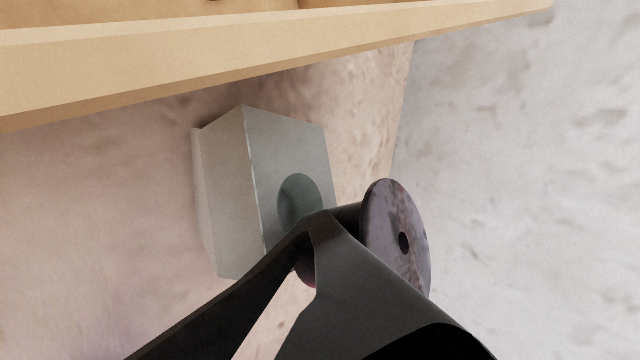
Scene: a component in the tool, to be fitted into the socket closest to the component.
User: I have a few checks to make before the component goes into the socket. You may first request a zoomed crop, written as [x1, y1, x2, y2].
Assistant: [230, 70, 520, 360]
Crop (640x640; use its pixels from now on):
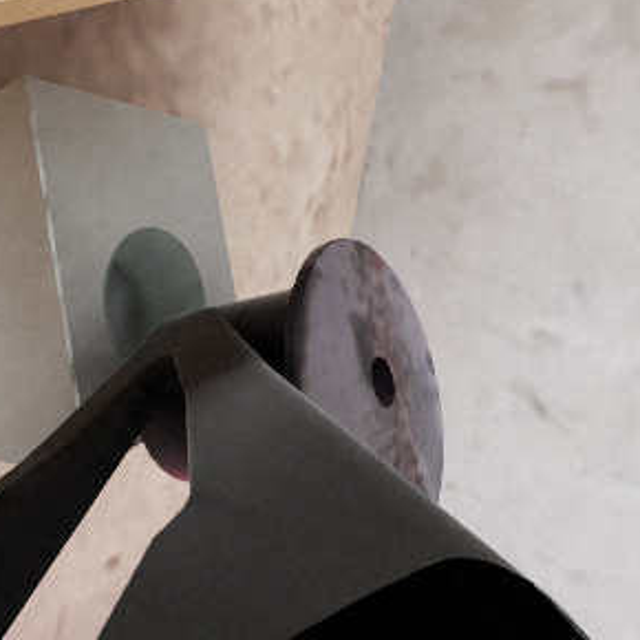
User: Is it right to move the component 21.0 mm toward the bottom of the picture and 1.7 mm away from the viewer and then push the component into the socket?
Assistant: No. That move goes the wrong way. Tilt the component's tail end 4° toward the bottom of the picture and 8° away from the viewer, pivoting on its leading end. Shift the component 21.0 mm toward the top of the picture and 1.7 mm away from the viewer. Then push it straight in.
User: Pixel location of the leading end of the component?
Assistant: (193, 393)
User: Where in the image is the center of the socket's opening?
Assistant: (161, 302)
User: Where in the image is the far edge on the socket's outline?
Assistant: (205, 304)
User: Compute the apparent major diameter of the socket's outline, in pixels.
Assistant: 157 px
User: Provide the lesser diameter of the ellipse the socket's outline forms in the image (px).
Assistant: 101 px
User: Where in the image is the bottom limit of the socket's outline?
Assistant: (165, 382)
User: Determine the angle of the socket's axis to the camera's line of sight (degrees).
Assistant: 50°
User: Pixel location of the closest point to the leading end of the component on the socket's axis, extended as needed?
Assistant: (191, 298)
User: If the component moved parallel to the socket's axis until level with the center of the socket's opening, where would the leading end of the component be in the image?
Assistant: (160, 393)
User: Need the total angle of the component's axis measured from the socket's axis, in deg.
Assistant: 9°
